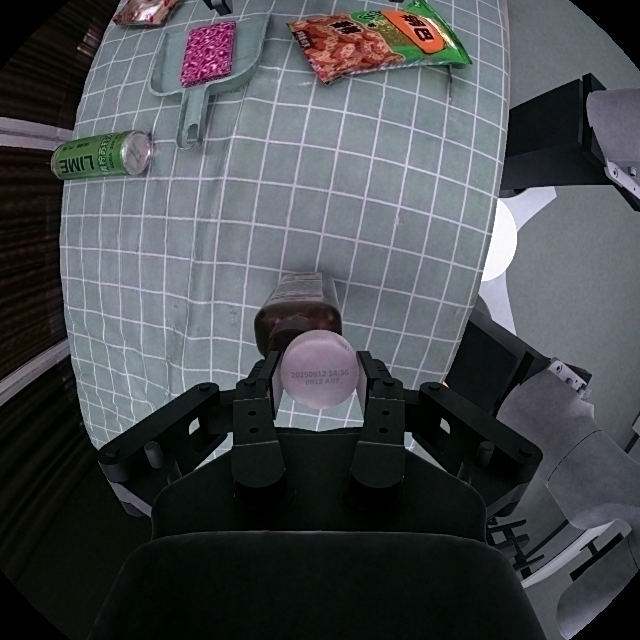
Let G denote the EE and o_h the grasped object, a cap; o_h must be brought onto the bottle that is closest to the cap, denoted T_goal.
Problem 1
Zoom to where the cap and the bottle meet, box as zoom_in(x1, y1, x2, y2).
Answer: zoom_in(190, 280, 400, 490)
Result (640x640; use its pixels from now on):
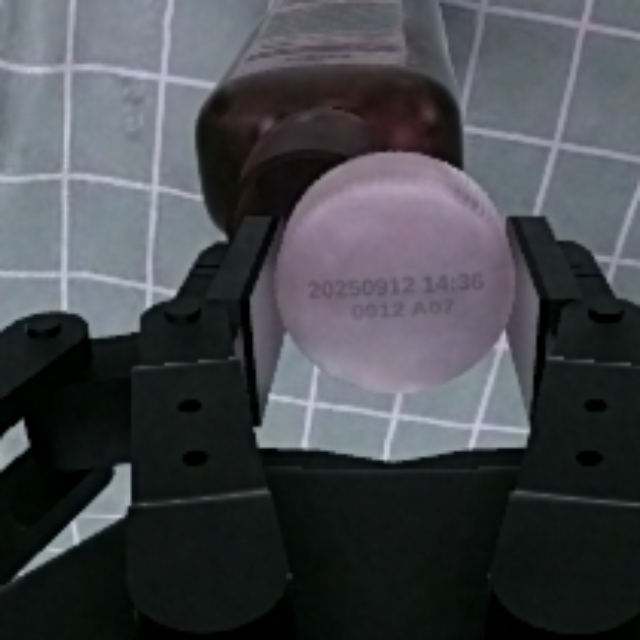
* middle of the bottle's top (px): x=313, y=232
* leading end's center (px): x=395, y=259
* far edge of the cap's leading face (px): x=382, y=356
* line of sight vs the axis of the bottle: 28°
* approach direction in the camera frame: [0.01, -0.34, 0.94]
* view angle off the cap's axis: 23°
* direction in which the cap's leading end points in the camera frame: [0.00, -0.24, 0.97]
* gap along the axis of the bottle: 7.4 mm
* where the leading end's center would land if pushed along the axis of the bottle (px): x=395, y=240
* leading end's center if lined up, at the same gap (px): x=309, y=250
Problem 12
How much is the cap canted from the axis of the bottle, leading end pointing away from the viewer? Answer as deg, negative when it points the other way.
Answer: 6
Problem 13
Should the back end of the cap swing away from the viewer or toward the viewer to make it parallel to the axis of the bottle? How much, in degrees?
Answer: away, 6°
